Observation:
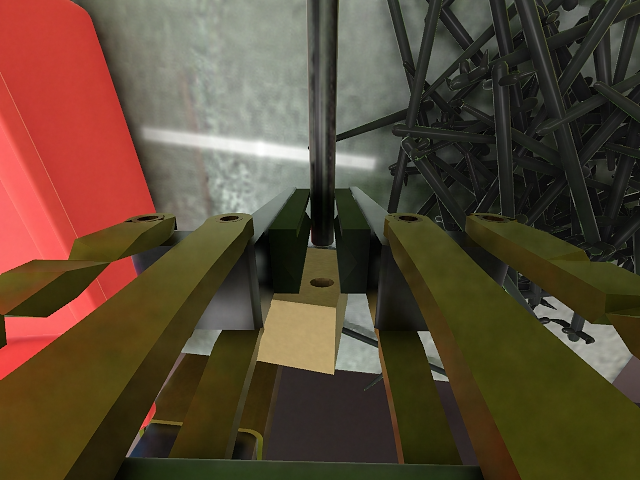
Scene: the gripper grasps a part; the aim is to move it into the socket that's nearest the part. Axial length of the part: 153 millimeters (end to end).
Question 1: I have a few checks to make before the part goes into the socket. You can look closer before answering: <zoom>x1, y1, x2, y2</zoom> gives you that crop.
<zoom>230, 180, 400, 350</zoom>
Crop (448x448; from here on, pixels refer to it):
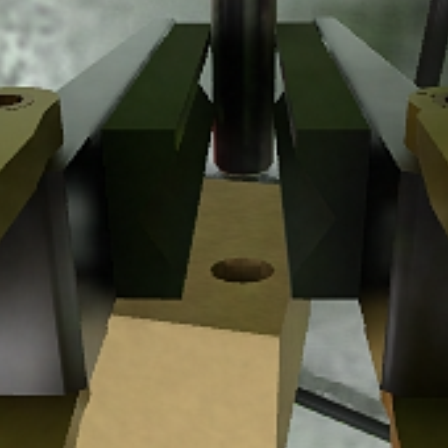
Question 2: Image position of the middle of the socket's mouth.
(242, 269)
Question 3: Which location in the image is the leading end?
(243, 168)
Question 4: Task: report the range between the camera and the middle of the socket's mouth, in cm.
14.7 cm
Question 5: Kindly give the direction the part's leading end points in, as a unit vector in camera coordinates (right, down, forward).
[0.00, 0.91, 0.41]
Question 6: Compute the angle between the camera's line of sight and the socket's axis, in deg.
59.5°
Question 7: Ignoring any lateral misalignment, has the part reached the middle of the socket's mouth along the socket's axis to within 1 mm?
no
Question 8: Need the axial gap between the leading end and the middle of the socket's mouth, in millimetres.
25 mm
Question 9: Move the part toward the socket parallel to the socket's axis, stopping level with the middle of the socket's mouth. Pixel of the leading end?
(242, 273)
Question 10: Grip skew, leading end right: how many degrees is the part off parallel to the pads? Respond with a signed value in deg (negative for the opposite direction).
-0.2
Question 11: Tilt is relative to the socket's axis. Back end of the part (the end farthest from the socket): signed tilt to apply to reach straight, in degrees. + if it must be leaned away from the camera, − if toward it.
3.4°
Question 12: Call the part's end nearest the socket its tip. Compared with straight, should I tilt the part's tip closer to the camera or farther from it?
Closer to the camera.
